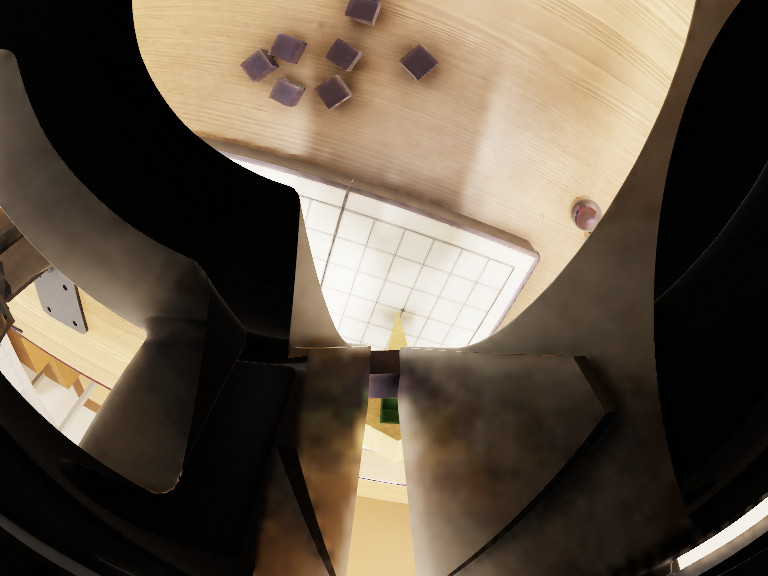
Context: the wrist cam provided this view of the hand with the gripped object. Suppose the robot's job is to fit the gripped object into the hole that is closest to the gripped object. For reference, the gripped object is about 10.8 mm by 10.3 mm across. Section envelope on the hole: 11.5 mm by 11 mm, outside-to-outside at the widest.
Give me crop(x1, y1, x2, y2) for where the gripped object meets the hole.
crop(330, 340, 460, 470)
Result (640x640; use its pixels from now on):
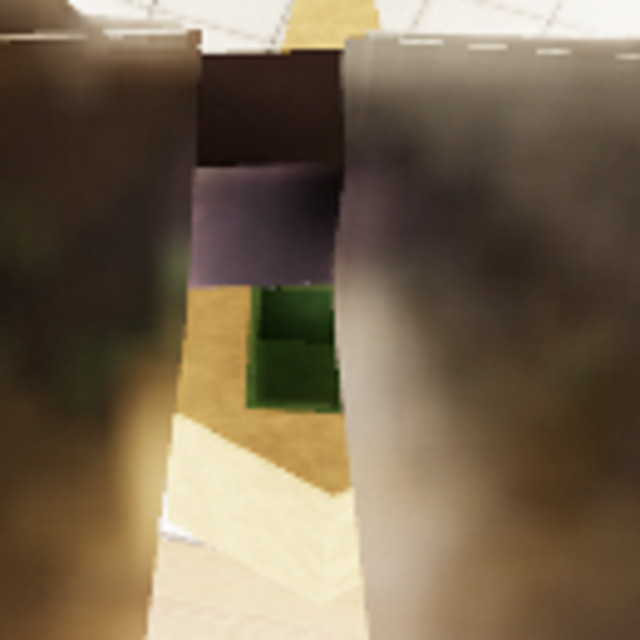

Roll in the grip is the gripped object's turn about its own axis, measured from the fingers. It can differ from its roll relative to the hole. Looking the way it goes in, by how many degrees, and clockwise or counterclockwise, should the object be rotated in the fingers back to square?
It should be rotated 6° clockwise back to square.

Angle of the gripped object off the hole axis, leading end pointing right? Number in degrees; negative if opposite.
0

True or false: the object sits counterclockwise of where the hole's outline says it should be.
True.

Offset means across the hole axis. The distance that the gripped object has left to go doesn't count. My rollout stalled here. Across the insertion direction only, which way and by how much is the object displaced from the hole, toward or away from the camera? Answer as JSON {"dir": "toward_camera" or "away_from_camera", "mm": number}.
{"dir": "toward_camera", "mm": 3.9}

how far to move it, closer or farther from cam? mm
farther, 3.9 mm

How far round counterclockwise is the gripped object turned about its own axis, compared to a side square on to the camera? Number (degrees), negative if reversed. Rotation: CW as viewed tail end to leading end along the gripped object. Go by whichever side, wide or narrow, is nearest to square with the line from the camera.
9
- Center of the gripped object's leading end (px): (257, 228)
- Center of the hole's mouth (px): (335, 346)
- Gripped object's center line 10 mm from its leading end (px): (267, 119)
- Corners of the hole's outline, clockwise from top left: (259, 286), (410, 293), (414, 409), (254, 402)
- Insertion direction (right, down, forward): [-0.05, 0.84, 0.53]
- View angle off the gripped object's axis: 43 degrees
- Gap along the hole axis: 17.0 mm
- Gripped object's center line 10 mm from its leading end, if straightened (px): (265, 121)
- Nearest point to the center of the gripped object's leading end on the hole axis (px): (355, 194)
